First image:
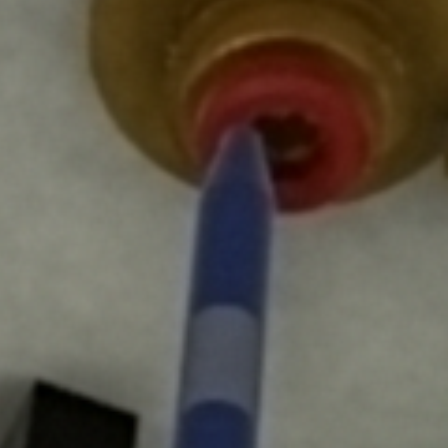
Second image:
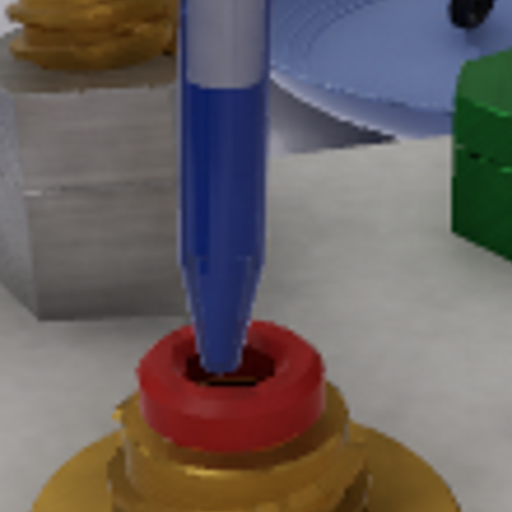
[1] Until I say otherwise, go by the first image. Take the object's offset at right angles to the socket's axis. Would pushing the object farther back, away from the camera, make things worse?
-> No
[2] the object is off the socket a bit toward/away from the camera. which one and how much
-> toward, 3.4 mm
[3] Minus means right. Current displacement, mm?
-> 4.2 mm
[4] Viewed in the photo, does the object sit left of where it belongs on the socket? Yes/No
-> Yes
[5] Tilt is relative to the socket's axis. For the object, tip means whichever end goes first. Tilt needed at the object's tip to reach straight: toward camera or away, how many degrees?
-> Away, 4°
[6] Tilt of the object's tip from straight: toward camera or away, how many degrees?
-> Toward, 4°
